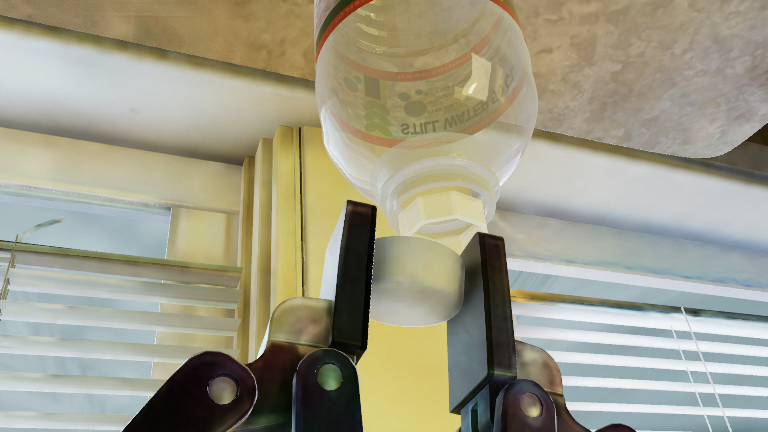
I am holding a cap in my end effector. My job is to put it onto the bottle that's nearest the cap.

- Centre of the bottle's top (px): (445, 241)
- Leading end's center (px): (406, 264)
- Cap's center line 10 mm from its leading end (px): (403, 302)
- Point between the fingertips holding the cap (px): (412, 241)
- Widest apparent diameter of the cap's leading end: 116 px
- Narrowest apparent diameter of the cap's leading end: 55 px
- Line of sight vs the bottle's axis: 57.6 degrees
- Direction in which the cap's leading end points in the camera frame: [0.09, -0.84, 0.54]
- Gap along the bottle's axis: 7 mm
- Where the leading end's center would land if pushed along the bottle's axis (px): (404, 242)
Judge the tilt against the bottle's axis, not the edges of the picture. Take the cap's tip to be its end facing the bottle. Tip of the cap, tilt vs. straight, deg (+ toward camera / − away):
1.6°
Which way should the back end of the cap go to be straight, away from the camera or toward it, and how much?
Toward the camera, 1.6 degrees.
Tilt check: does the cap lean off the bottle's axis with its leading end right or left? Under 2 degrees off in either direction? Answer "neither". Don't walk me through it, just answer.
Right
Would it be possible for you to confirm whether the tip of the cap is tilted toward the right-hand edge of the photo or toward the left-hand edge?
It is tilted toward the right-hand edge.
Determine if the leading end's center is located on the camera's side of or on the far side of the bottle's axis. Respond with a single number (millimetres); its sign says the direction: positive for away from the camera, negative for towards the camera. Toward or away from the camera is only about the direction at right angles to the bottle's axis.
-2
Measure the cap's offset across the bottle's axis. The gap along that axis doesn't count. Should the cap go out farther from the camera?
Yes
